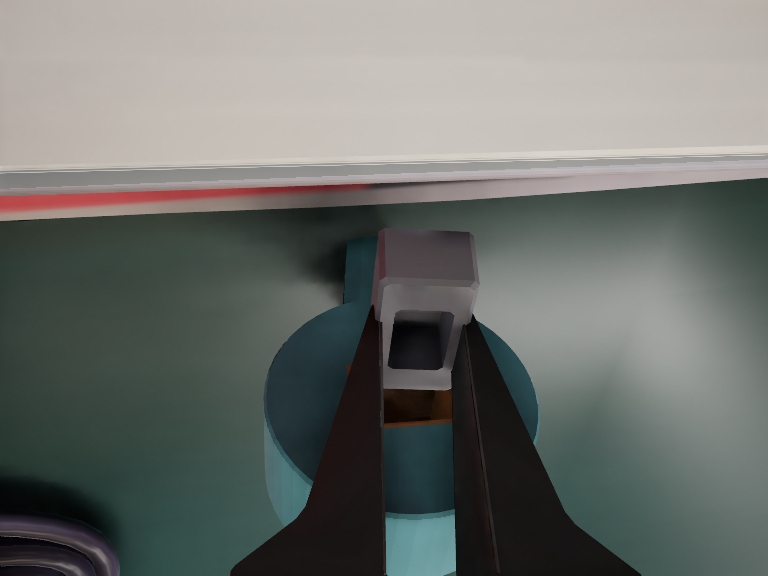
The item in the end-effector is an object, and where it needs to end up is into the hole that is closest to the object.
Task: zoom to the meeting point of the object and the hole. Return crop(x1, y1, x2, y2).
crop(250, 230, 540, 520)
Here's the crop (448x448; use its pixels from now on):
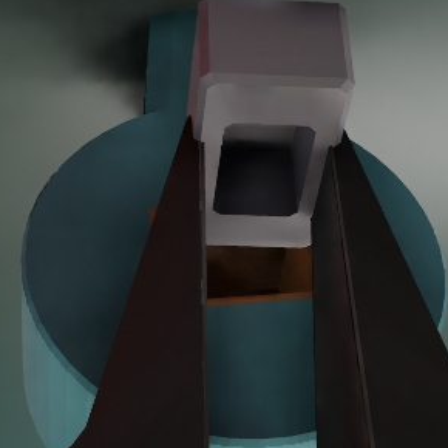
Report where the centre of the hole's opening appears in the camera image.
x=236, y=252
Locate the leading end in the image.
x=246, y=209
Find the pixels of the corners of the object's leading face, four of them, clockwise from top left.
x=180, y=169, x=307, y=174, x=314, y=252, x=180, y=247
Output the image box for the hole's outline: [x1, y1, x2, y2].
[159, 206, 317, 301]
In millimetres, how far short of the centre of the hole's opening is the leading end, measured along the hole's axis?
7.7 mm
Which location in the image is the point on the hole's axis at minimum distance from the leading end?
x=246, y=191
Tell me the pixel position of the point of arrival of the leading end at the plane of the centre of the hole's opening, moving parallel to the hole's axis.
x=236, y=269
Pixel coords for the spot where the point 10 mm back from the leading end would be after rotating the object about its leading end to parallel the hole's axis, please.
x=260, y=121
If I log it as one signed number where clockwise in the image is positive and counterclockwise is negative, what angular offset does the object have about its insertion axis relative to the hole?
7.3°
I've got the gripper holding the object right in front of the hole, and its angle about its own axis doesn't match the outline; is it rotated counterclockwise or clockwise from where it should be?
It's rotated 7.3° clockwise from where it should be.
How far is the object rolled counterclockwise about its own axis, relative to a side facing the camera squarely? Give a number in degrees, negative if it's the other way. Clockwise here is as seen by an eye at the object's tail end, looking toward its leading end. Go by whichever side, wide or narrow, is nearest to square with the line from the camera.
+10.3
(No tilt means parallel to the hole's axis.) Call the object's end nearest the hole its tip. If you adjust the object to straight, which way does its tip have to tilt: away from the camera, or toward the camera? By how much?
Toward the camera, 4.3 degrees
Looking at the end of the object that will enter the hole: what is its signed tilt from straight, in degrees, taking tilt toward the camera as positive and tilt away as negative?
-4.3°
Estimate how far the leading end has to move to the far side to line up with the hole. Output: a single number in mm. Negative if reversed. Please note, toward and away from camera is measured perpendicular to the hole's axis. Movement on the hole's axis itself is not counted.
+1.9
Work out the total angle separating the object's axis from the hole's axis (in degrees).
4.3
